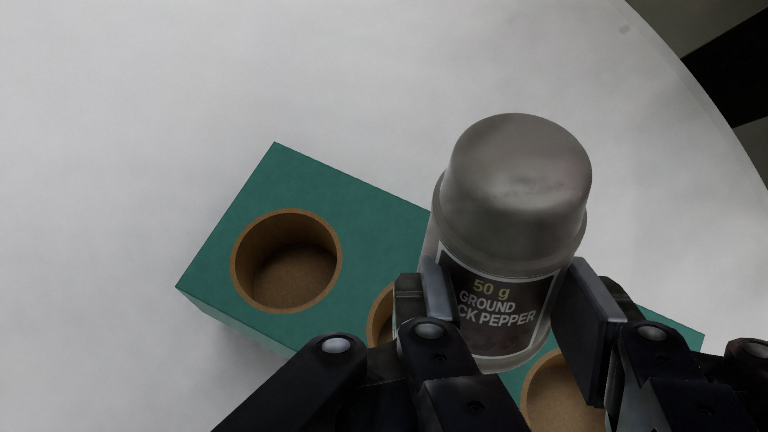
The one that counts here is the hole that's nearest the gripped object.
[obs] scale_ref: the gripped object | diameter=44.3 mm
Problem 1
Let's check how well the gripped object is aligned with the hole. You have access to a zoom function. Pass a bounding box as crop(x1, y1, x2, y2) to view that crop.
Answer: crop(270, 32, 670, 432)
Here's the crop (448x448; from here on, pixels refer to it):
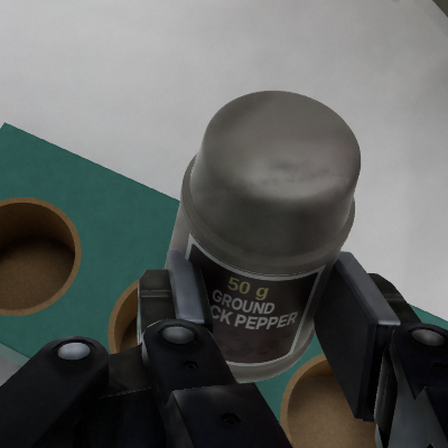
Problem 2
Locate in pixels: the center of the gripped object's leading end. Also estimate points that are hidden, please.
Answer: (233, 308)
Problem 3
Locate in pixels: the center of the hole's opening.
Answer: (175, 332)
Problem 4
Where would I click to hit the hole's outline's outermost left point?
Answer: (114, 333)
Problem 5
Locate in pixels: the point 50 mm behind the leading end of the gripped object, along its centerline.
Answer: (267, 197)
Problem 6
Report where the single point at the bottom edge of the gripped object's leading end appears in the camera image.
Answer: (242, 384)
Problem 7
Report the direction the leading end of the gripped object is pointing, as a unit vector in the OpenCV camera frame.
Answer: [-0.03, 0.60, 0.80]
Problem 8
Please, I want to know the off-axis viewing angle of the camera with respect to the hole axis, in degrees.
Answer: 14°
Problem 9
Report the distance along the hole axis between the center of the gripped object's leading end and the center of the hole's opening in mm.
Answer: Can't tell exactly from nearly end-on: probably 77 to 106 mm. A look from the side would help.
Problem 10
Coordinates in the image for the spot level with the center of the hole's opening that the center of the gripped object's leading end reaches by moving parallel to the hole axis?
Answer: (212, 372)
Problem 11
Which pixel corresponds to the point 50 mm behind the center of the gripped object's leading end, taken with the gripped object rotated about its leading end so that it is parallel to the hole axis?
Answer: (256, 241)
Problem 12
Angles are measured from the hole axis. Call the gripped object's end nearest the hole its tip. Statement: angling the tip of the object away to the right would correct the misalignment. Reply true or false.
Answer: true
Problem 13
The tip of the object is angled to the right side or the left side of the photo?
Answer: It is angled to the left side.
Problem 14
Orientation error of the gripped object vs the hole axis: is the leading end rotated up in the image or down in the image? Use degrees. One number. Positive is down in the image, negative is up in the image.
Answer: 12
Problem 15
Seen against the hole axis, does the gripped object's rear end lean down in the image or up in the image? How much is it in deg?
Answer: up, 12°
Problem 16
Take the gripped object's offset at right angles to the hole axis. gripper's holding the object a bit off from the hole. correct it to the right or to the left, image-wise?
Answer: to the left
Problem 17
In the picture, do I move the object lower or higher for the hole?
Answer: Move it higher in the picture.
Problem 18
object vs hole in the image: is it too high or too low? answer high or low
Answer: low
